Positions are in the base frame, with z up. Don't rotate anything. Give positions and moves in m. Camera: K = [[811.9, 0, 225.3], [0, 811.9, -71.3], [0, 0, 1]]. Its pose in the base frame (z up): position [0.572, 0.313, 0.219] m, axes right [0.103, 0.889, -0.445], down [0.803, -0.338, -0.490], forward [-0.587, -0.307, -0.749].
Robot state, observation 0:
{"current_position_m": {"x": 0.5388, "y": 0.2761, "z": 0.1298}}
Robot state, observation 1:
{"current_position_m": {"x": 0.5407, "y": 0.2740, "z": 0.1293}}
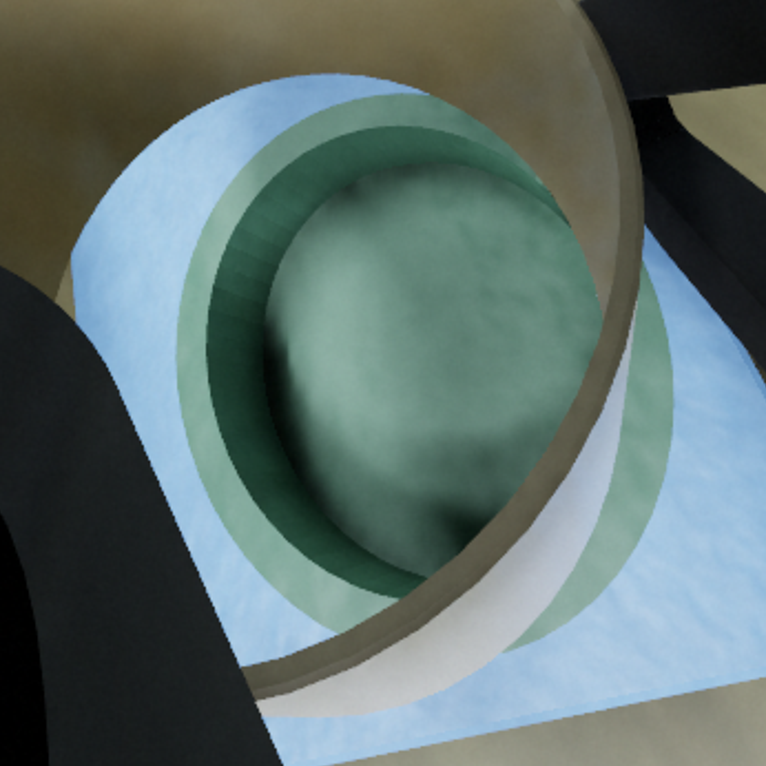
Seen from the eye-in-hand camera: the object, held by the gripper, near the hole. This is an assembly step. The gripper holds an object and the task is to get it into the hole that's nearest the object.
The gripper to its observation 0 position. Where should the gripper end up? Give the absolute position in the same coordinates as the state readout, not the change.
{"x": 0.5388, "y": 0.2761, "z": 0.1298}

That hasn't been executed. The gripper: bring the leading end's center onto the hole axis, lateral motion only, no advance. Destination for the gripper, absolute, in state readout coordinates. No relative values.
{"x": 0.5365, "y": 0.2713, "z": 0.1293}

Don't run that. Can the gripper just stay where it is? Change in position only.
{"x": 0.0000, "y": 0.0000, "z": 0.0000}
